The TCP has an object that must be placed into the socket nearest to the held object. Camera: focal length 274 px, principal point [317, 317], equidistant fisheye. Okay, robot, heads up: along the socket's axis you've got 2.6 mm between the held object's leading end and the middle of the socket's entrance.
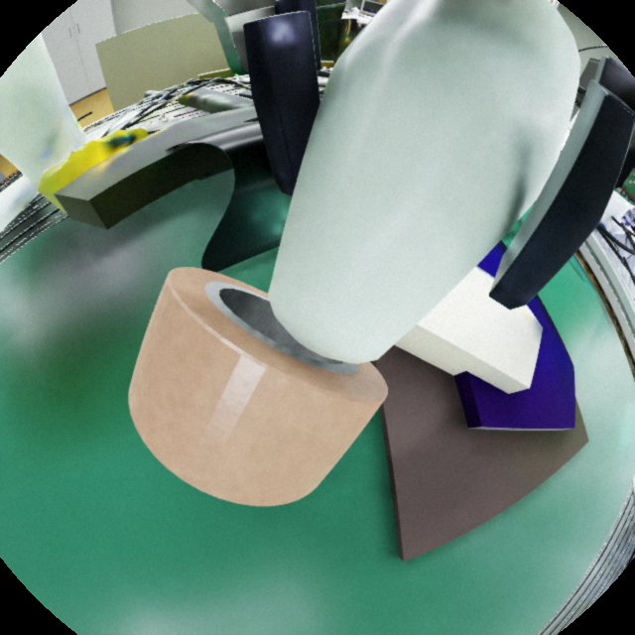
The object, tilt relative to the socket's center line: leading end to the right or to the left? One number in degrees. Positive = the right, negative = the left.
-1
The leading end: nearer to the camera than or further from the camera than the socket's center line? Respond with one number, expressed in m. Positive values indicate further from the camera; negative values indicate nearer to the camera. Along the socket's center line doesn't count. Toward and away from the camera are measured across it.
-0.0202
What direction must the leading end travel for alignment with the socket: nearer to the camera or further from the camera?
further
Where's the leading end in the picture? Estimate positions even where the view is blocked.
[310, 346]
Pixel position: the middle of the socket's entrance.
[284, 323]
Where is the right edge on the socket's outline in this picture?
[345, 358]
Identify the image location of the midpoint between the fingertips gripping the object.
[394, 215]
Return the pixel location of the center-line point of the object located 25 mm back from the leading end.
[358, 266]
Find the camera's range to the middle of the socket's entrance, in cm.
9.5 cm
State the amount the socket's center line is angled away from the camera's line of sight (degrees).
77 deg
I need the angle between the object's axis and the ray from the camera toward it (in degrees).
75 deg
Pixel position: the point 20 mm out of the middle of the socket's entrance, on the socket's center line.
[312, 272]
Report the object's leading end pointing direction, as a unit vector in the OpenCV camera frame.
[-0.51, 0.85, 0.15]
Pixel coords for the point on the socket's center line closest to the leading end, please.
[287, 316]
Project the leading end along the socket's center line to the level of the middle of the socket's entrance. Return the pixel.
[305, 353]
